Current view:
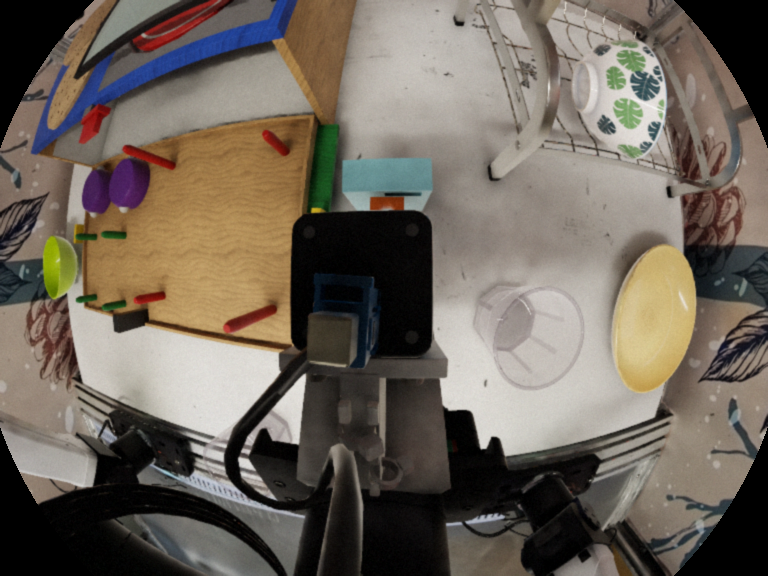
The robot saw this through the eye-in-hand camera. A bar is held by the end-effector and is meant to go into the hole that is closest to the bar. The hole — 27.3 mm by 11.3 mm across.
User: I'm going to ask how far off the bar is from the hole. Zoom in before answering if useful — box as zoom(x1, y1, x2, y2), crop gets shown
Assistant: zoom(340, 130, 460, 250)
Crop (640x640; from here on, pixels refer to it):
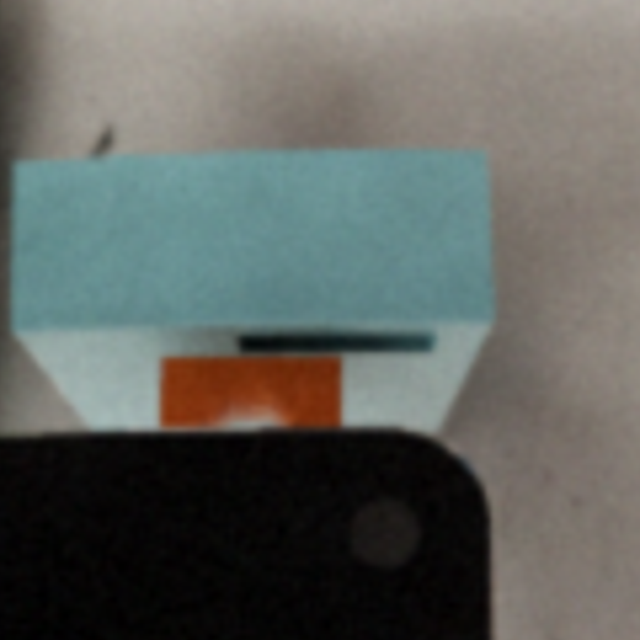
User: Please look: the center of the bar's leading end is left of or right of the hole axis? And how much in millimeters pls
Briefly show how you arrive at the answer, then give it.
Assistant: Leading end at (251, 364), hole at (337, 342)
Gap along the axis ≈ 3.5 mm
Pushed straight in, it lands at (251, 340)
Its miss has a component of 85.8 px left
Scale that way ≈ 7.33 px/mm
Offset = 85.8 / 7.33 = 11.7 mm
So: Left, 11.7 mm
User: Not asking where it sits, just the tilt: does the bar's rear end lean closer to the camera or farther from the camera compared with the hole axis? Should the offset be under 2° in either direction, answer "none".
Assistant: Closer
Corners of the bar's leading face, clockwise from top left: (160, 356), (341, 355), (339, 374), (165, 374)
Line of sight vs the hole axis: 77°
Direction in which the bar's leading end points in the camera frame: [0.01, -1.00, 0.01]
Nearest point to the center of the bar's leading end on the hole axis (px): (337, 367)
